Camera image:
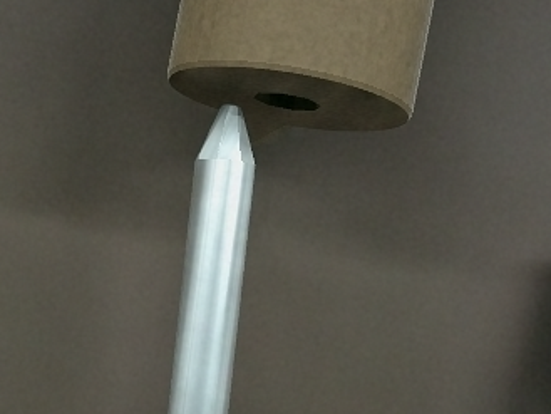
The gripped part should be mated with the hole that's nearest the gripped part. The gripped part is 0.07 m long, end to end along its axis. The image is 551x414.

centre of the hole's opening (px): (286, 101)
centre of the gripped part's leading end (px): (231, 105)
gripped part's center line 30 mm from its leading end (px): (204, 351)
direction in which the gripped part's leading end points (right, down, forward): [0.11, -0.99, -0.04]
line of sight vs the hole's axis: 78°
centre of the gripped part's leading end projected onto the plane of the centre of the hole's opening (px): (234, 87)

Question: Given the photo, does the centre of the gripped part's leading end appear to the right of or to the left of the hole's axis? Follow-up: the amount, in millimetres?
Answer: left, 7 mm

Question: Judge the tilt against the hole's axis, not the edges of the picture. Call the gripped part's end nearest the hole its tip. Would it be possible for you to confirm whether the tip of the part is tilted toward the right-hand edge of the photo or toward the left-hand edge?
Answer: It is tilted toward the left-hand edge.

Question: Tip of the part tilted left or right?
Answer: Left

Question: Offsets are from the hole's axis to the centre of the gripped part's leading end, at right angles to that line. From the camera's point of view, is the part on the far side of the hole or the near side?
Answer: The near side
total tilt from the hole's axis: 4°
